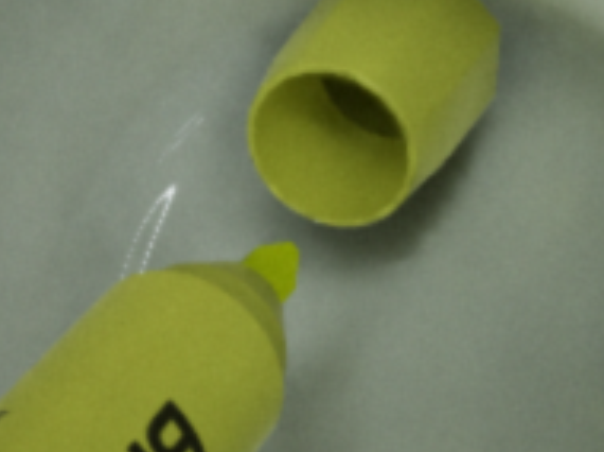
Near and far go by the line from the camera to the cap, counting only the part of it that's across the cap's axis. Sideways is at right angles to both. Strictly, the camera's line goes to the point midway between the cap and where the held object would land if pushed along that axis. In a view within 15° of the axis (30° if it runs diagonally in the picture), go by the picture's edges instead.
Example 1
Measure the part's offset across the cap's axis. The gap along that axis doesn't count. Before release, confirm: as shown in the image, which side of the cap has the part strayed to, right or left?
Right
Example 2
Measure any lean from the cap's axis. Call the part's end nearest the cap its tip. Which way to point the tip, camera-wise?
Away from the camera.
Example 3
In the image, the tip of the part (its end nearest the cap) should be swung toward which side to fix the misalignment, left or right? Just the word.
left
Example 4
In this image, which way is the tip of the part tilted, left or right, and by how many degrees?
Right, 2.6 degrees
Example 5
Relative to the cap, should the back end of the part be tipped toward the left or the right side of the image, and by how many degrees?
Toward the right side, 2.6 degrees
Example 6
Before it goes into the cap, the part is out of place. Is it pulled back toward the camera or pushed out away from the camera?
Pulled back
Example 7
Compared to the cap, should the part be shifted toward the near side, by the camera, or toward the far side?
Toward the far side, 3 mm.
